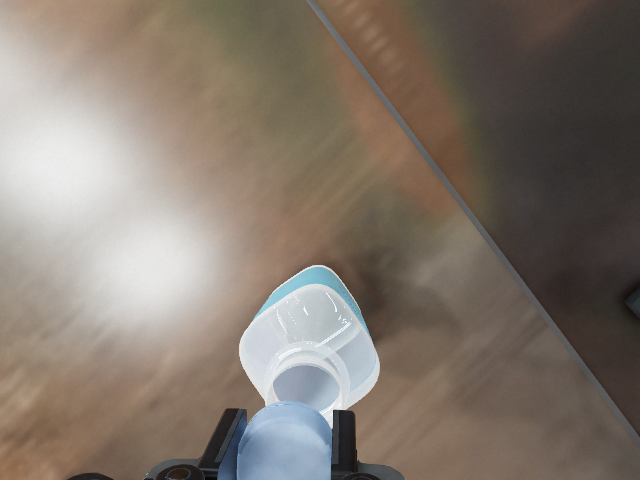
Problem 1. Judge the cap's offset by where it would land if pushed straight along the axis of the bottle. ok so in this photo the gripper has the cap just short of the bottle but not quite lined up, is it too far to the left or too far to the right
too far to the left
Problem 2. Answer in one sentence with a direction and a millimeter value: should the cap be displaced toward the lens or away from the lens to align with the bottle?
It should be displaced 14 mm toward the lens.
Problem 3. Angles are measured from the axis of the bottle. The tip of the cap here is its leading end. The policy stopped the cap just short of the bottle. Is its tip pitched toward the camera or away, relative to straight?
Its tip is pitched away from the camera.
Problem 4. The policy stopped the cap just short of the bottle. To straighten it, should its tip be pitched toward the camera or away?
Its tip should be pitched toward the camera.
